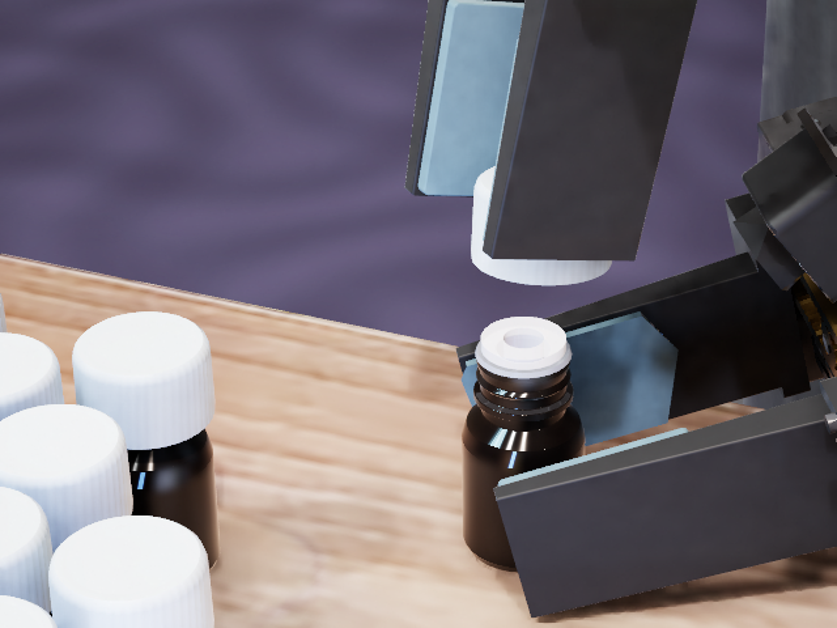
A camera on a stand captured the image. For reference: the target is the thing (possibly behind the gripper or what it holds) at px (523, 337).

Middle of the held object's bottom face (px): (541, 258)
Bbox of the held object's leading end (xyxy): [471, 233, 612, 285]
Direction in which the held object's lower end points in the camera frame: [-0.02, 0.92, 0.39]
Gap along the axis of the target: 18 mm
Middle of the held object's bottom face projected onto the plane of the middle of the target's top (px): (540, 338)
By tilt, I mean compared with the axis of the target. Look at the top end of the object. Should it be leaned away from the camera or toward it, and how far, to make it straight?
Toward the camera, 7 degrees
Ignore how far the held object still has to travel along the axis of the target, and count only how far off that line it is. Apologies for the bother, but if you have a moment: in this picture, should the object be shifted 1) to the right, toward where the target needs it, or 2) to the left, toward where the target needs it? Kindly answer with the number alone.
2
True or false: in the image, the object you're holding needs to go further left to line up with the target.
True
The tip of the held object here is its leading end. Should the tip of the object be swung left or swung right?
It should be swung right.
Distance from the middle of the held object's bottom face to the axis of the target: 3 mm
